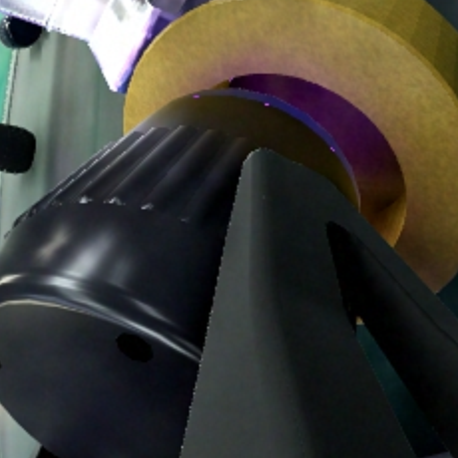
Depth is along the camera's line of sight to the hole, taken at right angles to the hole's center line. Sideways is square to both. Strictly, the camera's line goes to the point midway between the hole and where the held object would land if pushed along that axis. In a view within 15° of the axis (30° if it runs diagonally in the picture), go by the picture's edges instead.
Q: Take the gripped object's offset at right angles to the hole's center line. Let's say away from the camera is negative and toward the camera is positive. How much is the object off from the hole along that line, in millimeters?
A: -4 mm

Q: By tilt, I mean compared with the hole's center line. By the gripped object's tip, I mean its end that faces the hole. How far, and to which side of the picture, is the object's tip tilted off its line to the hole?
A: 6.4° to the left

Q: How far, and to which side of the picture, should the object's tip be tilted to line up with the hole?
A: 6.4° to the right

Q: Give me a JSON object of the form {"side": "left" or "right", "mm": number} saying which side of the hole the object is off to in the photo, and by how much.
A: {"side": "left", "mm": 7}

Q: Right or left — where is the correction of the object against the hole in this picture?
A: Right

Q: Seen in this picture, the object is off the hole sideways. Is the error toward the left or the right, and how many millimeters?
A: Toward the left, 7 mm

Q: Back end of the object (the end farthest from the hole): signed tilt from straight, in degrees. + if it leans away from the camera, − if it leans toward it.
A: -11.9°

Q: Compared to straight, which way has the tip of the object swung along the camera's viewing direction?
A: Away from the camera
